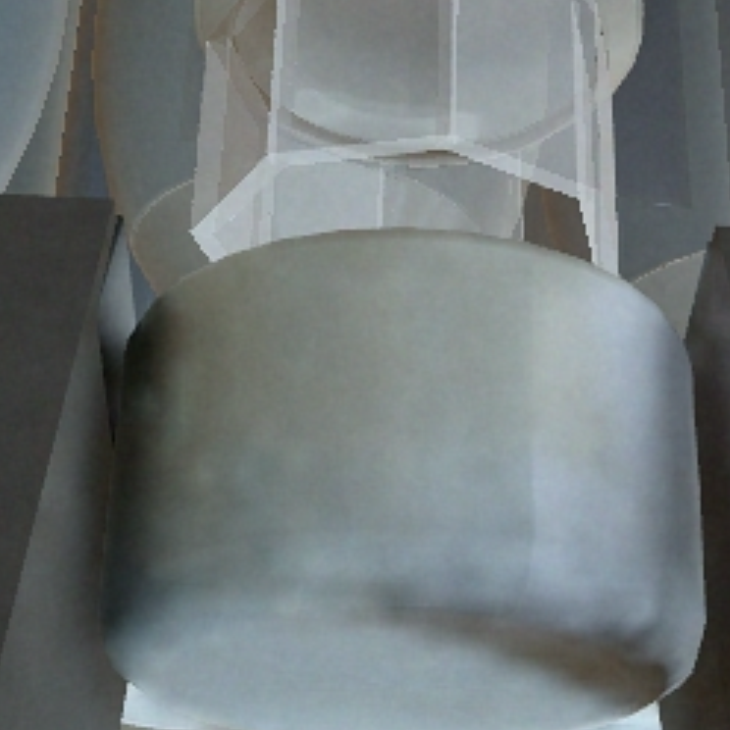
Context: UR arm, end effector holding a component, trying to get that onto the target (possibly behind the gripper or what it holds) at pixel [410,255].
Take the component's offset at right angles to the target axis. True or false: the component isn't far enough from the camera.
True
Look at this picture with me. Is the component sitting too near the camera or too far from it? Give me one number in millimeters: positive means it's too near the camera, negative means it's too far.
+2.8 mm
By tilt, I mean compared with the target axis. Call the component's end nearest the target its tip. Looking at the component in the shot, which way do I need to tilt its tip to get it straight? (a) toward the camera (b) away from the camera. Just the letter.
a
